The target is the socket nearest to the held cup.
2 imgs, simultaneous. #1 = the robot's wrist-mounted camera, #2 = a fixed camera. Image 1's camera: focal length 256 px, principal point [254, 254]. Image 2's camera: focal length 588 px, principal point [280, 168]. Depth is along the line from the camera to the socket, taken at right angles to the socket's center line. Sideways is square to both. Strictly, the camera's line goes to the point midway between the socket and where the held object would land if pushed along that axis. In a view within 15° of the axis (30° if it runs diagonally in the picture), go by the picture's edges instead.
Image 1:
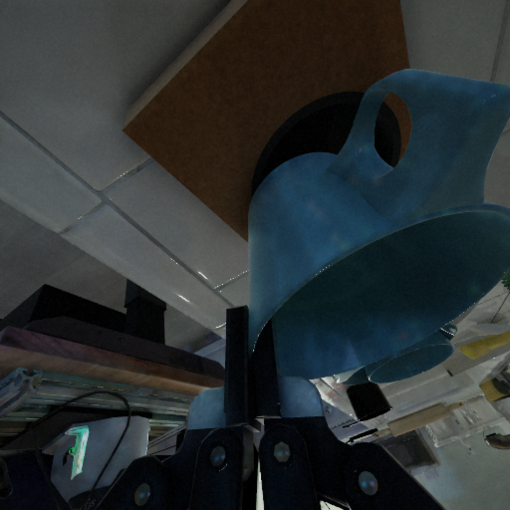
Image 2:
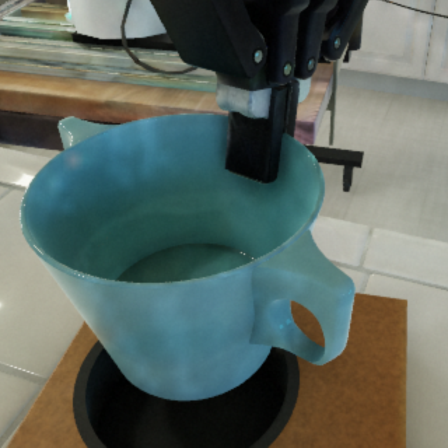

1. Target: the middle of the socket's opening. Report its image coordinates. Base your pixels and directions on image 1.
[326, 181]
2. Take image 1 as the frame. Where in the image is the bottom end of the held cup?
[301, 206]
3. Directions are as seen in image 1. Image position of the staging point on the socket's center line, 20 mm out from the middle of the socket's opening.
[345, 202]
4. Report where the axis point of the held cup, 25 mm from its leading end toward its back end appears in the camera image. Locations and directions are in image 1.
[322, 235]
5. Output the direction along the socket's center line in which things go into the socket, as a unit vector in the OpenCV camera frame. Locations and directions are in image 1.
[-0.25, -0.68, 0.69]
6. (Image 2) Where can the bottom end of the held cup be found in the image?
[195, 335]
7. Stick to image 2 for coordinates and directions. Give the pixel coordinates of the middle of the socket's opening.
[188, 375]
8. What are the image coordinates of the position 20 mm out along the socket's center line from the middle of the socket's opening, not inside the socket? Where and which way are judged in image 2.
[184, 338]
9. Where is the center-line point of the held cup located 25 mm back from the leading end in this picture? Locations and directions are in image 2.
[189, 288]
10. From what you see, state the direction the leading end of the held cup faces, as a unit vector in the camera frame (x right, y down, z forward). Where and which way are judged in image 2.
[0.01, 0.84, 0.54]
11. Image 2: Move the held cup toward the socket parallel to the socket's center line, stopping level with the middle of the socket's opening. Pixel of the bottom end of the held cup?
[195, 337]
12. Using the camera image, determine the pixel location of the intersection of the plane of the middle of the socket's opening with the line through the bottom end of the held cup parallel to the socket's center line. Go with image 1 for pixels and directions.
[301, 205]
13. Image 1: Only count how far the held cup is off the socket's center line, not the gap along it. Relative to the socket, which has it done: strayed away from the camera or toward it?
away
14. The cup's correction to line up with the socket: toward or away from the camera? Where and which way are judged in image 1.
Toward
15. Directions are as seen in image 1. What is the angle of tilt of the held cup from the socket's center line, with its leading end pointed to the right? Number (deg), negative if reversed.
0
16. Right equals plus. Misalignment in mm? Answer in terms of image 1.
-17.7 mm
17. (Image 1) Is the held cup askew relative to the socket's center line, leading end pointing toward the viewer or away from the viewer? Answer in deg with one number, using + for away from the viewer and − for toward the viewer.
-1
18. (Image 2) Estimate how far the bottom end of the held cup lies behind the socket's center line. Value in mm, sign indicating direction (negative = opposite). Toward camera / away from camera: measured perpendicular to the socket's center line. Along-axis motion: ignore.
17.2
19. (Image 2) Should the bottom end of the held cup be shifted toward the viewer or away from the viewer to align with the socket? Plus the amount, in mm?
17.2 mm toward
